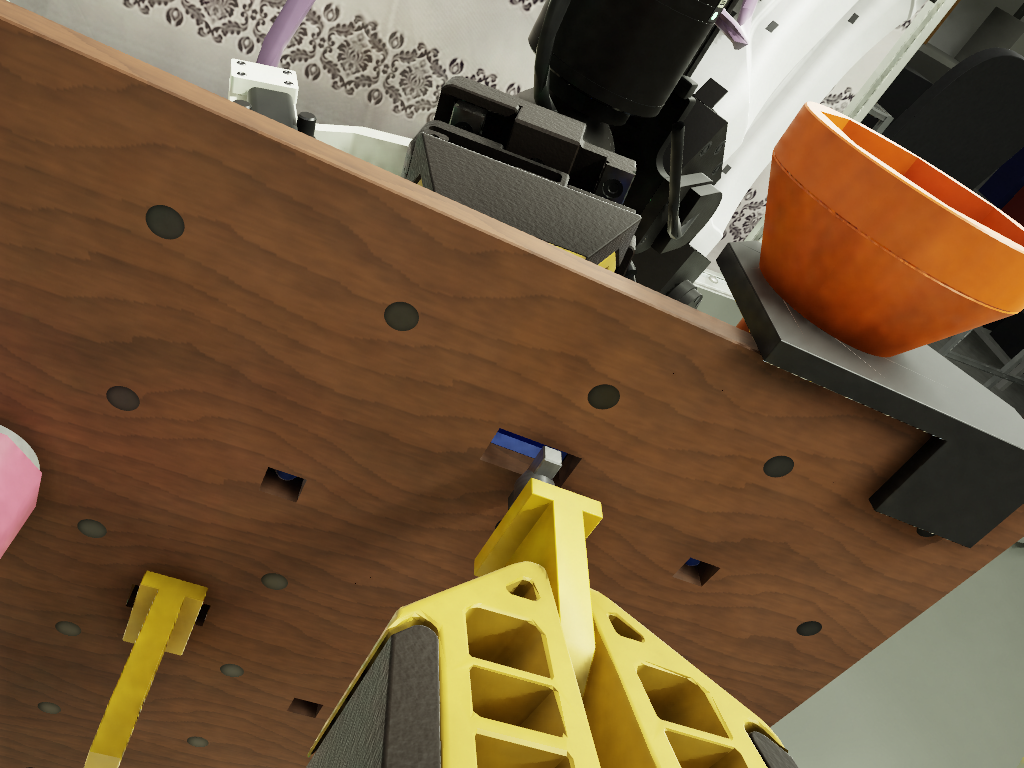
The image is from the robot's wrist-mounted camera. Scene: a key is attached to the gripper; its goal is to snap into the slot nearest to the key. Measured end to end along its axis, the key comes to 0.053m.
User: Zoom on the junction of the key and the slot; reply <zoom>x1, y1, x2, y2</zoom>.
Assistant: <zoom>390, 330, 640, 580</zoom>
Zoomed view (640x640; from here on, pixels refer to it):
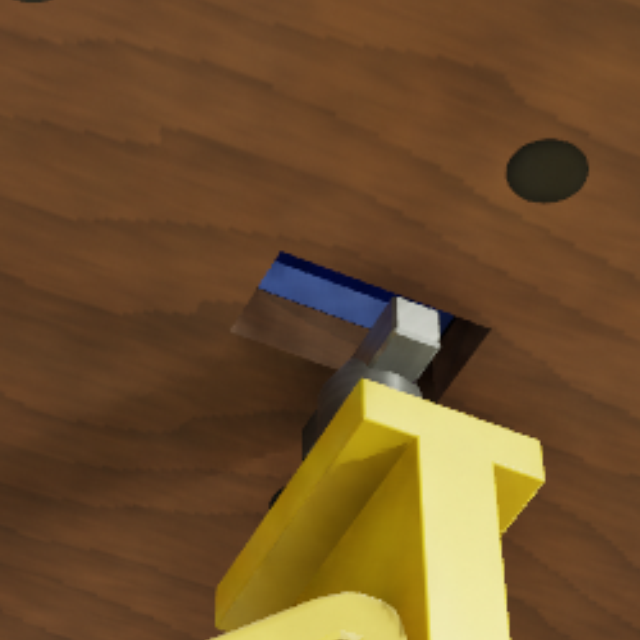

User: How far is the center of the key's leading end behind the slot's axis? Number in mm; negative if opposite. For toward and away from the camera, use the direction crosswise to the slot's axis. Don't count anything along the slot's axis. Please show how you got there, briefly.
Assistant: Leading end at (368,371), slot at (360,329)
Gap along the axis ≈ 1.8 mm
Pushed straight in, it lands at (368,355)
Its miss has a component of 25.7 px away from the viewer
Scale that way ≈ 9.37 px/mm
Offset = 25.7 / 9.37 = 2.7 mm
Final answer: 2.7

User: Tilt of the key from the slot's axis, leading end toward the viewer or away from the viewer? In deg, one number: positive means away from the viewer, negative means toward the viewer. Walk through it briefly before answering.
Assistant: If it were straight, the key would be seen about 44° from end-on
It's seen about 44° from end-on
Its tail end leans 44 - 44 = 0°
Final answer: 0

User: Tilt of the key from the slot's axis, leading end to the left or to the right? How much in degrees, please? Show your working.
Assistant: Leading end at (368,371)
20 mm back along its center line: (374,571)
If it were straight, that would be at (373,574)
The difference has a component of 1.7 px to the right
At about 14.4 px/mm, that's 1.7 / 14.4 = 0.1 mm
Its tail end leans asin(0.1 / 20) = 0° that way
Final answer: 0°
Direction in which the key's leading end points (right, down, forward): [0.00, -0.60, 0.80]
